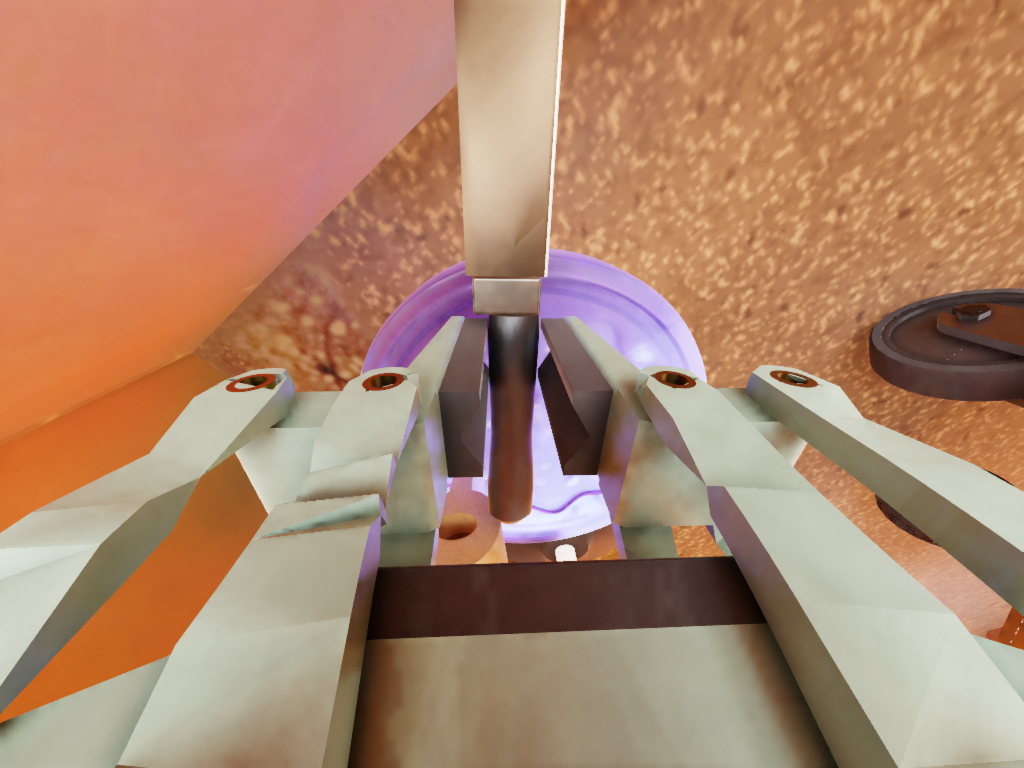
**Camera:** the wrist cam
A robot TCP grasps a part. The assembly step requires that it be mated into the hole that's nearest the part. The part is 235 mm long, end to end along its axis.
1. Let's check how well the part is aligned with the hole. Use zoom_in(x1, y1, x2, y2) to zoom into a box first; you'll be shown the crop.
zoom_in(370, 360, 650, 640)
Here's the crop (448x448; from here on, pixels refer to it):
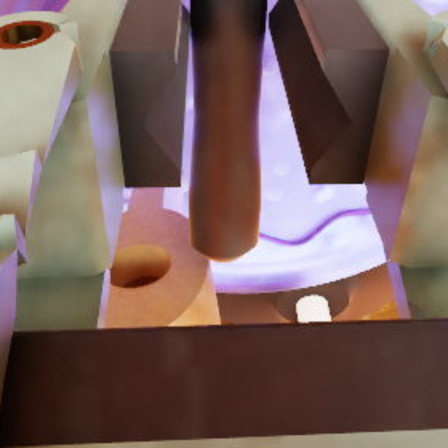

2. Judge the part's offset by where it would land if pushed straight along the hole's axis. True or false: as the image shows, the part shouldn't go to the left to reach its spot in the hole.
False

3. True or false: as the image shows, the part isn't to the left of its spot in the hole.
True

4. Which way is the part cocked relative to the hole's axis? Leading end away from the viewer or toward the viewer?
toward

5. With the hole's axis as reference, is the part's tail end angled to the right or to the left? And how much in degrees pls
right, 6°

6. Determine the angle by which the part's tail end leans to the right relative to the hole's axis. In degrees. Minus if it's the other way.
6

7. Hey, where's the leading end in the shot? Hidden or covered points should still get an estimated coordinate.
(223, 253)

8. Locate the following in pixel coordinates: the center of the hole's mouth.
(136, 265)

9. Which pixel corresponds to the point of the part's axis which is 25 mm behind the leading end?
(225, 187)

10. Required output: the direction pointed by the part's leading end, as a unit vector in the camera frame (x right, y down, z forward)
[-0.02, 0.89, 0.46]

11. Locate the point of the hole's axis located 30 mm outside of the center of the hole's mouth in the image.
(115, 192)

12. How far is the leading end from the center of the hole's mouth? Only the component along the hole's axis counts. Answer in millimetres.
3 mm

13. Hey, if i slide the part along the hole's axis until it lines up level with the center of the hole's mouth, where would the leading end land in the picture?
(224, 259)
